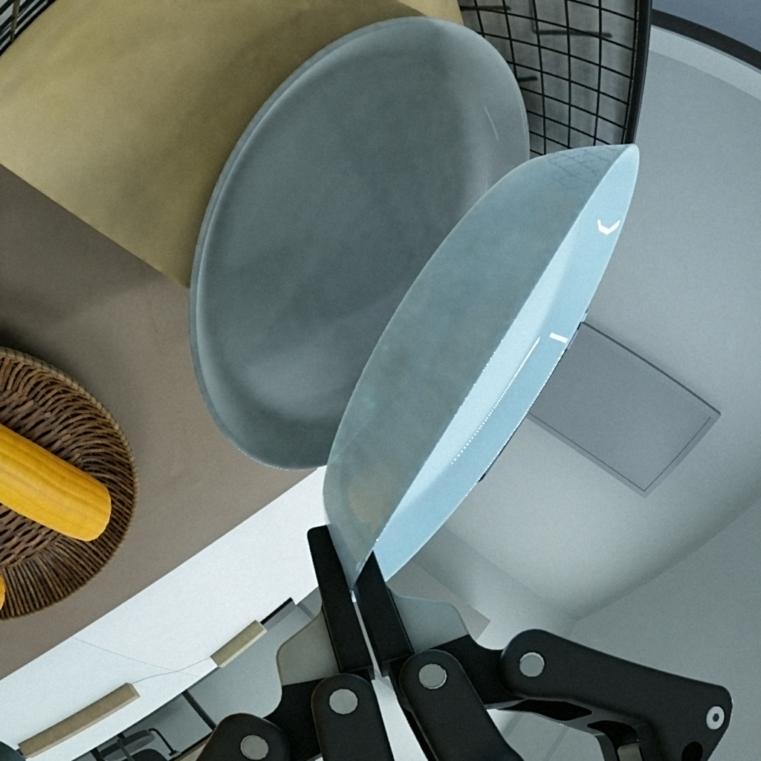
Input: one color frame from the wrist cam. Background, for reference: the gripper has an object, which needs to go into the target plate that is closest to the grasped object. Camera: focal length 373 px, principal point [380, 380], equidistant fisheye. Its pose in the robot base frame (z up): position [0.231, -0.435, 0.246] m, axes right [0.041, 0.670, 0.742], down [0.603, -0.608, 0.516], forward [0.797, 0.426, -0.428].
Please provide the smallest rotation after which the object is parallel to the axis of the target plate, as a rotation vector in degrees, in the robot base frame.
[0, -2, 0]

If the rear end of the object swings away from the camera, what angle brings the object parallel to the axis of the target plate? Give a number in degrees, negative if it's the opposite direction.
-1

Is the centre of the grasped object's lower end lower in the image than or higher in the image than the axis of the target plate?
Lower

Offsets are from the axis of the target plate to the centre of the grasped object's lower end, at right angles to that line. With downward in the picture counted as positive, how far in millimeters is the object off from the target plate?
+20.1 mm

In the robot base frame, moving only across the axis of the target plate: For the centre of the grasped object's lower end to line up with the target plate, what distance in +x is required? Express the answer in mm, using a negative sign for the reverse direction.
-21.9

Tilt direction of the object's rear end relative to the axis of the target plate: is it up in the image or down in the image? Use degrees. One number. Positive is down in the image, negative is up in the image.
1

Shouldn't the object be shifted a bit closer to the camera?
Yes

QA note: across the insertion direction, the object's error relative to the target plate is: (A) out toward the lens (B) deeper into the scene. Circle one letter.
B

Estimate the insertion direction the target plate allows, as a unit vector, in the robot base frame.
[0.00, 0.00, -1.00]
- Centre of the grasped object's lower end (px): [476, 362]
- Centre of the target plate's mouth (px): [424, 273]
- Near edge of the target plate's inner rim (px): [237, 157]
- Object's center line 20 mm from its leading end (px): [520, 390]
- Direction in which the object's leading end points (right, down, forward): [-0.74, -0.53, 0.40]
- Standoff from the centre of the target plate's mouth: 31.7 mm
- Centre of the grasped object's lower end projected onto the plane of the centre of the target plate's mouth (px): [411, 324]
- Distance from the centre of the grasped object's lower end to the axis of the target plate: 23.0 mm
